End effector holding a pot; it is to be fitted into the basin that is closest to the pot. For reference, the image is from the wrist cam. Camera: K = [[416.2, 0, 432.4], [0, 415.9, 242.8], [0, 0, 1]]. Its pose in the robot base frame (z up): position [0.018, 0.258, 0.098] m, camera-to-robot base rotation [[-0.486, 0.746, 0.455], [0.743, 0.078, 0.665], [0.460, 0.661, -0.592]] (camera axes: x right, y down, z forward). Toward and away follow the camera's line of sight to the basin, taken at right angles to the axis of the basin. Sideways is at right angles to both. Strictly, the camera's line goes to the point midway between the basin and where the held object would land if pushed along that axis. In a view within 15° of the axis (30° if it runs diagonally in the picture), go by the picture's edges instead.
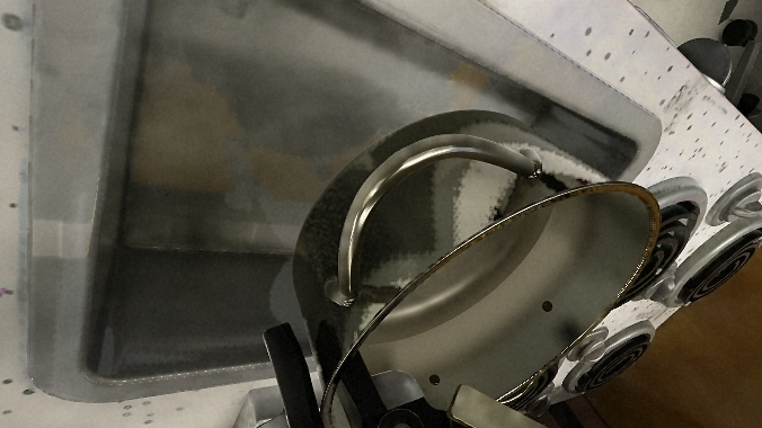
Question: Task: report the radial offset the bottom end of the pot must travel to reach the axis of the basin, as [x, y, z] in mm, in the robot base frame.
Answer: [10.4, 4.3, 0.0]
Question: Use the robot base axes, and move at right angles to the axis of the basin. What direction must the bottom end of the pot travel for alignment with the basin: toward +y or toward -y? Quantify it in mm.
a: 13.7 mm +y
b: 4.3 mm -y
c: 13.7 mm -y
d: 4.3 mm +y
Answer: d
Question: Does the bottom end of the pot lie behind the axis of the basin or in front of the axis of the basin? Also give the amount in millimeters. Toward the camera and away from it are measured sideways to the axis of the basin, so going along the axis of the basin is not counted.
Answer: 9.5 mm in front
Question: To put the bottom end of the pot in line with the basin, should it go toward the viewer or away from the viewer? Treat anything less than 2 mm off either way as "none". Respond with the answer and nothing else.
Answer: Away
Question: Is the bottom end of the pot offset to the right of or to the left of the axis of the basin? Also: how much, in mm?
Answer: 6.1 mm right
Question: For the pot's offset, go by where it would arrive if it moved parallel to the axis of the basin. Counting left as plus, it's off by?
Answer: -6.1 mm
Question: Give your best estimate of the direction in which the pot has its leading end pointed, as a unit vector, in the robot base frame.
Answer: [0.01, -0.02, -1.00]
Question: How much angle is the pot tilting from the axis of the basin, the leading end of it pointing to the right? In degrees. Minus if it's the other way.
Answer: -1
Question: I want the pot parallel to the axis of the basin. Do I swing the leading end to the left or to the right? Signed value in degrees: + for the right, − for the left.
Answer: 1
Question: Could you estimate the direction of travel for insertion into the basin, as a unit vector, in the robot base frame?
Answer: [0.00, 0.00, -1.00]
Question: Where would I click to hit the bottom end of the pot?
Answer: (424, 227)
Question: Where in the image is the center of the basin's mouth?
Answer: (418, 244)
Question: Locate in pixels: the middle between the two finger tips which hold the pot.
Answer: (305, 333)
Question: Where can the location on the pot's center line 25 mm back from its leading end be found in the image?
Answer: (453, 267)
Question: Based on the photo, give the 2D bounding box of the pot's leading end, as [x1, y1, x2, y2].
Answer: [304, 117, 522, 308]
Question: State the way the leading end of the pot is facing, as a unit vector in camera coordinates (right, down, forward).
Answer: [-0.48, -0.65, 0.59]
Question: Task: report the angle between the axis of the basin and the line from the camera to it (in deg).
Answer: 53
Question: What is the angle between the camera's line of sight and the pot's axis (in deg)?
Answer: 52
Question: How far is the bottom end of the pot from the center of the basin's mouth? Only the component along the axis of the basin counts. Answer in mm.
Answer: 1.4 mm
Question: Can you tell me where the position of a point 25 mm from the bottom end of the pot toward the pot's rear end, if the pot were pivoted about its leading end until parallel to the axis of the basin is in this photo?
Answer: (452, 267)
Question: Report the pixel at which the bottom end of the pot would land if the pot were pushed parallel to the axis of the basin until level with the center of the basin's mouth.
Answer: (422, 225)
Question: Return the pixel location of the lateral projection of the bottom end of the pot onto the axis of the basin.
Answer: (420, 246)
